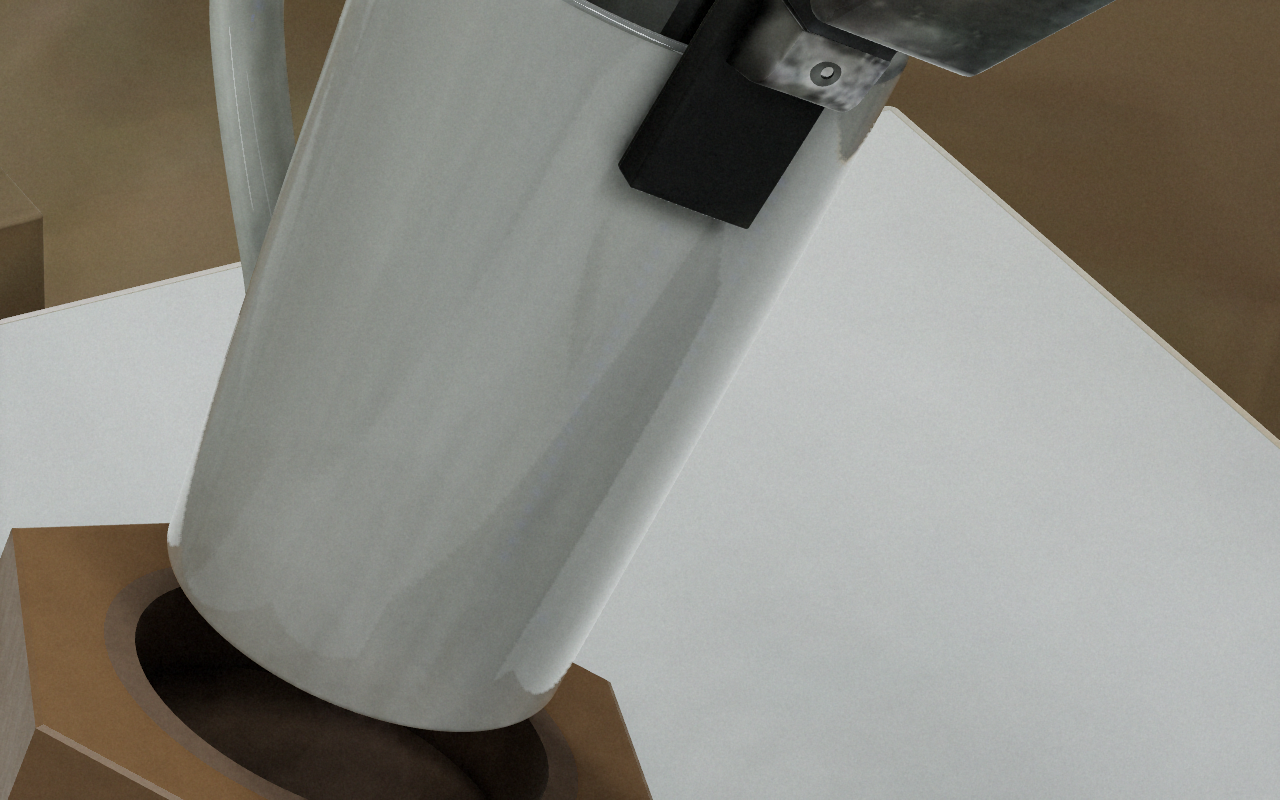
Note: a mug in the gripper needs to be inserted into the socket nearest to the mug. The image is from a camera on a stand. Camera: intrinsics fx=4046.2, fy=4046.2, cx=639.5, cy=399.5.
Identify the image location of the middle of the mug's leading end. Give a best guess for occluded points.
(365, 603)
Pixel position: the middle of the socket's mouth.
(344, 700)
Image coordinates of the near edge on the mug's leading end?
(322, 701)
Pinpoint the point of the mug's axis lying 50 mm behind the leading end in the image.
(476, 354)
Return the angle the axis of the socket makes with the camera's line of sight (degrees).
63 degrees
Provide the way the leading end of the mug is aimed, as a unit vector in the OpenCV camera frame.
[-0.39, 0.82, 0.42]
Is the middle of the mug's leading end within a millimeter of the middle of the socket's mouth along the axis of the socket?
No
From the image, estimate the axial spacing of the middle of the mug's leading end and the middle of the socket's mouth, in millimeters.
14.9 mm
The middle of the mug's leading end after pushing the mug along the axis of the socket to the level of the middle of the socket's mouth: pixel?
(333, 677)
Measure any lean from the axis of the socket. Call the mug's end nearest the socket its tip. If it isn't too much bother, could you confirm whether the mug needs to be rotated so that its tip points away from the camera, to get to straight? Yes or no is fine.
No
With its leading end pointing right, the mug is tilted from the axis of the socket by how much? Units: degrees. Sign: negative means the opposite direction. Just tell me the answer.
-1
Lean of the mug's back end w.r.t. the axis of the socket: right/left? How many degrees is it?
Right, 1 degree
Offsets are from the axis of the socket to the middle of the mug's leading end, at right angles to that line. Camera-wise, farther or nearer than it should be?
Farther
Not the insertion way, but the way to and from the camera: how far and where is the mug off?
6.3 mm too far from the camera
